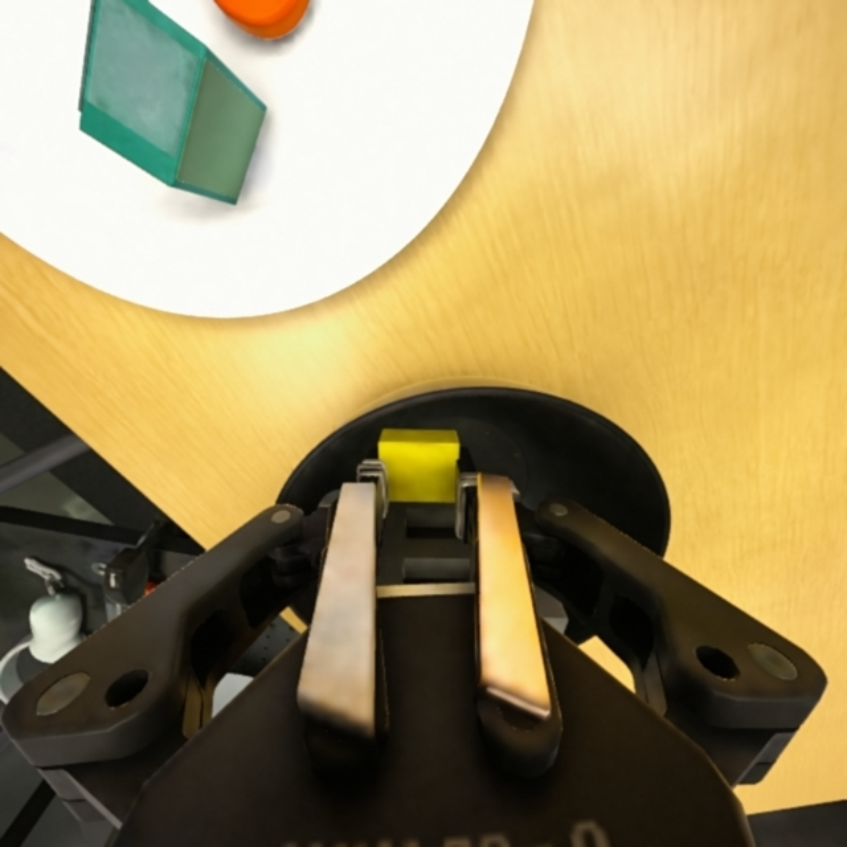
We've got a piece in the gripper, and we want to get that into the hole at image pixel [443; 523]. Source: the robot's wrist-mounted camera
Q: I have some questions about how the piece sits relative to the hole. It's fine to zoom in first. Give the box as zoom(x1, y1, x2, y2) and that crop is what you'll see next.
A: zoom(310, 390, 560, 640)
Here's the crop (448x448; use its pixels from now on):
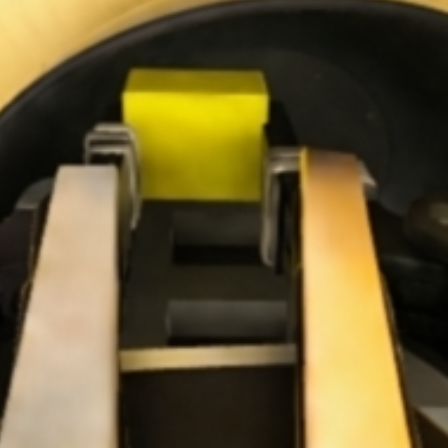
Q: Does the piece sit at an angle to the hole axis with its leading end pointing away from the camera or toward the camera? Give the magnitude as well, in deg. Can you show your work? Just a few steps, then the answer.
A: If it were straight, the piece would be seen about 51° from end-on
It's seen about 57° from end-on
Its back end leans 57 - 51 = 6° away from the camera, so its leading end points toward the camera
Answer: Toward, 6°
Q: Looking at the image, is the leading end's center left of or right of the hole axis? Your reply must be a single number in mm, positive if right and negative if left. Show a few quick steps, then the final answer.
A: Leading end at (195, 183), hole at (238, 237)
Gap along the axis ≈ 24.4 mm
Pushed straight in, it lands at (194, 254)
Its miss has a component of 43.9 px left
Scale that way ≈ 3.64 px/mm
Offset = 43.9 / 3.64 = 12.1 mm
Answer: -12.1
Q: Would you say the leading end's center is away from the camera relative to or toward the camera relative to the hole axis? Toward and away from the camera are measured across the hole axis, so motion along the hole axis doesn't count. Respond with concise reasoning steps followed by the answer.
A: Leading end at (195, 183), hole at (238, 237)
Gap along the axis ≈ 24.4 mm
Pushed straight in, it lands at (194, 254)
Its miss has a component of 19.7 px toward the camera
Scale that way ≈ 2.69 px/mm
Offset = 19.7 / 2.69 = 7.3 mm
Answer: Toward
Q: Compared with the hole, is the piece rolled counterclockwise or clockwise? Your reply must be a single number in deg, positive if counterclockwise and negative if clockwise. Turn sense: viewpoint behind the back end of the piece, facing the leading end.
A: 0
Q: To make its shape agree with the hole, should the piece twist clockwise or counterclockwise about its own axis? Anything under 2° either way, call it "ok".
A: ok
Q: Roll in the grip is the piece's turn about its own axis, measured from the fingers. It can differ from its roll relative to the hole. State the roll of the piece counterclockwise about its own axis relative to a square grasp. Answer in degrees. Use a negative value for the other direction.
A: -2
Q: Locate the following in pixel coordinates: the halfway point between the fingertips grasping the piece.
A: (194, 138)
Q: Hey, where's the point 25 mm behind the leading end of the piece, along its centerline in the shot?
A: (197, 91)
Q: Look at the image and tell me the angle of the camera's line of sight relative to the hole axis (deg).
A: 46°
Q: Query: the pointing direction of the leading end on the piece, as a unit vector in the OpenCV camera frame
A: [-0.02, 0.94, 0.35]
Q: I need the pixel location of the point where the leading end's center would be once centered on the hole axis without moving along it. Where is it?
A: (243, 167)
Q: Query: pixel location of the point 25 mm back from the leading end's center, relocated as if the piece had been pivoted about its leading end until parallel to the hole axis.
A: (197, 97)
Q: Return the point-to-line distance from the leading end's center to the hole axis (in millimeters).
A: 14.1 mm
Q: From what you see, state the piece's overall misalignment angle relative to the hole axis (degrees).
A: 6°
